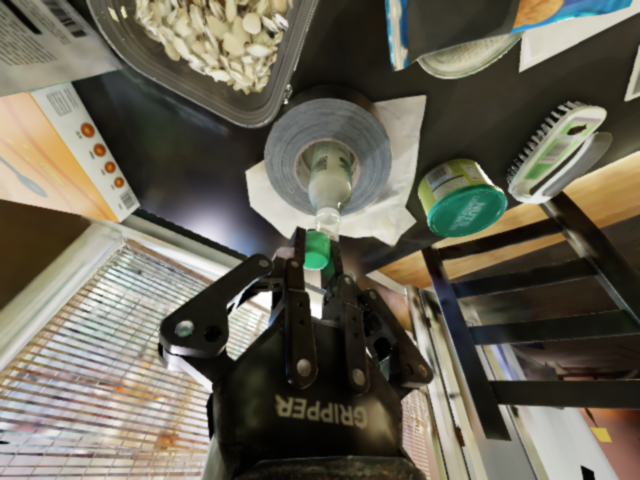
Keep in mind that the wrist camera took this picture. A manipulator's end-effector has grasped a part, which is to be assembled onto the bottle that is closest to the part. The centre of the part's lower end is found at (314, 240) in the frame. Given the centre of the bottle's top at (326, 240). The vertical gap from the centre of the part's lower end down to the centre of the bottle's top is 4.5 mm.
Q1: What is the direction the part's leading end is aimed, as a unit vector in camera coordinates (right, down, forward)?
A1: [0.07, -0.77, 0.64]
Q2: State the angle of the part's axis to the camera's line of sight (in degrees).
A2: 51
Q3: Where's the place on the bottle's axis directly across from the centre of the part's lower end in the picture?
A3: (326, 244)
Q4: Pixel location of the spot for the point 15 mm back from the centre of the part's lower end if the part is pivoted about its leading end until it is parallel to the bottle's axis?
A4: (313, 255)
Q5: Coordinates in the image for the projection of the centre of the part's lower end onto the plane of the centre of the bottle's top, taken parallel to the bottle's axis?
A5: (315, 236)
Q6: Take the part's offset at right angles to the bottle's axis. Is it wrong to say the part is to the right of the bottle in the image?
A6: Yes
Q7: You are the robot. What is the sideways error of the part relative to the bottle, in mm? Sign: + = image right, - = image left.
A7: -9.9 mm
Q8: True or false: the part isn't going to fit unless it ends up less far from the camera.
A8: False
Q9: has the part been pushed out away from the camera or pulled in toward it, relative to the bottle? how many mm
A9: pulled in toward the camera, 4.1 mm
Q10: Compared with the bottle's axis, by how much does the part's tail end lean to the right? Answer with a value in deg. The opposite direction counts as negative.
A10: 0
